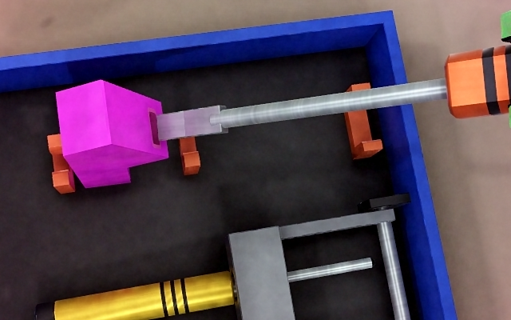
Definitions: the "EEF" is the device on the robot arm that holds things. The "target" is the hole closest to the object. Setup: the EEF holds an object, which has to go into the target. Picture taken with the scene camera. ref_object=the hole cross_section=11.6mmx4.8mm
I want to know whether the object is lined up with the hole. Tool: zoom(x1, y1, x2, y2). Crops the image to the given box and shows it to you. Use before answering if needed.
zoom(130, 70, 240, 180)
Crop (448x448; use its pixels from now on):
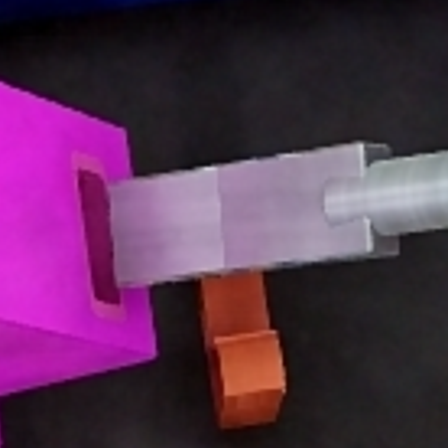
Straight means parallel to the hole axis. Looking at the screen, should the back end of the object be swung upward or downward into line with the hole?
upward
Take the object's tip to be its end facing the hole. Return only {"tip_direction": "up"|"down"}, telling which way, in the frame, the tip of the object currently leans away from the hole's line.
{"tip_direction": "up"}
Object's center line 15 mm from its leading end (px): x=265, y=214
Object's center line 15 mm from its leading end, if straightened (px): x=273, y=195
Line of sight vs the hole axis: 64°
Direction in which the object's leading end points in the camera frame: [-0.89, 0.09, 0.44]
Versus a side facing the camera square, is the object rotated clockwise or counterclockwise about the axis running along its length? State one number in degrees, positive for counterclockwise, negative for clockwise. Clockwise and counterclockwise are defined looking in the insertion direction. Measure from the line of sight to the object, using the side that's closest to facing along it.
-6
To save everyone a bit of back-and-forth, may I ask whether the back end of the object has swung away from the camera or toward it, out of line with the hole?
Toward
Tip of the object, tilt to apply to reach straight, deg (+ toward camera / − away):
8°
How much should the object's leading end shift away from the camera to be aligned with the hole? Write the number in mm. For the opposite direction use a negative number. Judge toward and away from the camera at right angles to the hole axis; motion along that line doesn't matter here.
0.3
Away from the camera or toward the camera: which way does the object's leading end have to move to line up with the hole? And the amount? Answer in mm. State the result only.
Away, 0.3 mm
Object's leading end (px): x=114, y=235
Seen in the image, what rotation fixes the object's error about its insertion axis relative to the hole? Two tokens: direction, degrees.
clockwise 5
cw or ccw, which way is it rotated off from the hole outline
ccw
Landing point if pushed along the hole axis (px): x=97, y=239
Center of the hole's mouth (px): x=98, y=236
